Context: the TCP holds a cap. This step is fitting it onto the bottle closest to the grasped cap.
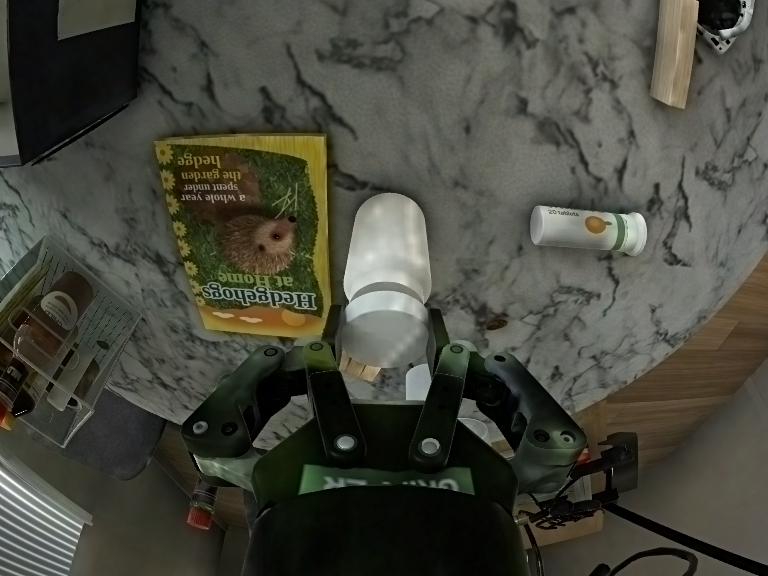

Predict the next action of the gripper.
Shift the cap 2.4 mm closer to the camera. Then guide it straight on.
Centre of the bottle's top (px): (386, 310)
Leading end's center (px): (385, 323)
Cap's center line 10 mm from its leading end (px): (385, 337)
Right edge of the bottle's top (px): (424, 312)
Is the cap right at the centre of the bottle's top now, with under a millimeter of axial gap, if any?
No
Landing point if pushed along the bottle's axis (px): (385, 313)
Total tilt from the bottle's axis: 2°
